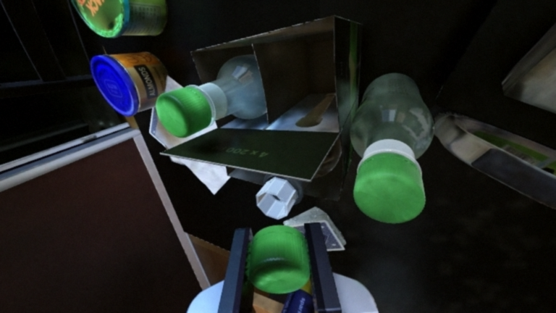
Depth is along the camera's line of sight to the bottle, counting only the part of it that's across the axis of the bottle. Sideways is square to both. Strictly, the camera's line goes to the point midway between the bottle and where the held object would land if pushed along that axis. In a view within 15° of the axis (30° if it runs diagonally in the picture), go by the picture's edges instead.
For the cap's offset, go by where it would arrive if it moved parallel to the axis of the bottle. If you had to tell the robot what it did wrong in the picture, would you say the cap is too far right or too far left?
I'd say it's too far right.
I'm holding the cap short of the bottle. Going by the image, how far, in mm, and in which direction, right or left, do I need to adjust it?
13 mm, left
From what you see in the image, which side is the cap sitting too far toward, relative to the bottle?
The right
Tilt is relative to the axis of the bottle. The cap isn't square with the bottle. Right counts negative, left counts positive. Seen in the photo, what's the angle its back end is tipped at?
-24°
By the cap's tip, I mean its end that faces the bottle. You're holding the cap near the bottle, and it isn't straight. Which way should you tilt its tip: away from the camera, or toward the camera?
toward
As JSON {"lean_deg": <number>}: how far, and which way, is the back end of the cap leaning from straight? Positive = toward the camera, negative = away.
{"lean_deg": 11}
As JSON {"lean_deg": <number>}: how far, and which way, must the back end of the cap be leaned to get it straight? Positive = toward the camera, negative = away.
{"lean_deg": -11}
